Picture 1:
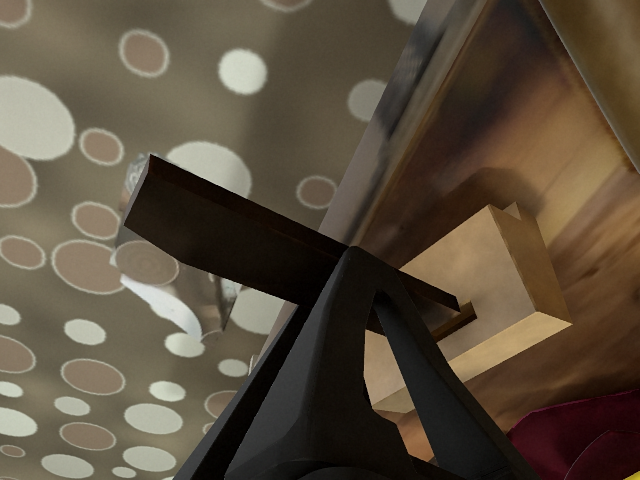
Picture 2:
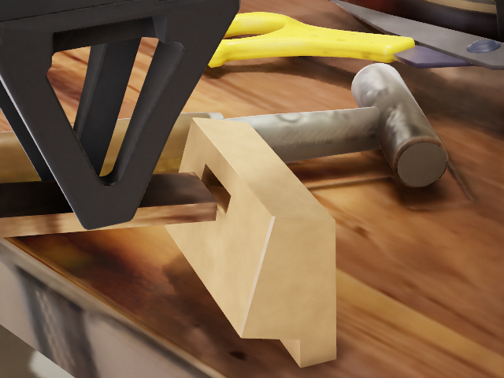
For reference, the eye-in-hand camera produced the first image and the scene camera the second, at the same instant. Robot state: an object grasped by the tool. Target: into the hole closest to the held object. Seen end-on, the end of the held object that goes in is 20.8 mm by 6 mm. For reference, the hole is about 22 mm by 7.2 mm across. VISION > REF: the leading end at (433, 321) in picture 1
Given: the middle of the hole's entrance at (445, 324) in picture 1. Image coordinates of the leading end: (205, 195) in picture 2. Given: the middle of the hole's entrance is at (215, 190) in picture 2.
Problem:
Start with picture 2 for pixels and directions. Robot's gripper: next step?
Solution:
Swing the object's rear end 7 deg toward the top of the picture and 2 deg toward the viewer, pivoting on its leading end. Shift the object 1.9 mm toward the top of the picture and 1.0 mm away from the viewer. Then slide it straight in.
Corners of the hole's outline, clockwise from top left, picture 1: (416, 331), (469, 297), (477, 318), (422, 351)
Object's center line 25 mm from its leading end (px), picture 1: (373, 296)
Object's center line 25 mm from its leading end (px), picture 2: (124, 201)
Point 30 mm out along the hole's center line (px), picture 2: (119, 183)
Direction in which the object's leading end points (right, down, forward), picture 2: [0.92, -0.06, 0.40]
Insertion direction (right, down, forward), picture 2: [0.90, 0.07, 0.43]
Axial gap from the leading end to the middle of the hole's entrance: 3.3 mm
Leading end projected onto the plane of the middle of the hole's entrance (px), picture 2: (216, 196)
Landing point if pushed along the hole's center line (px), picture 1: (440, 323)
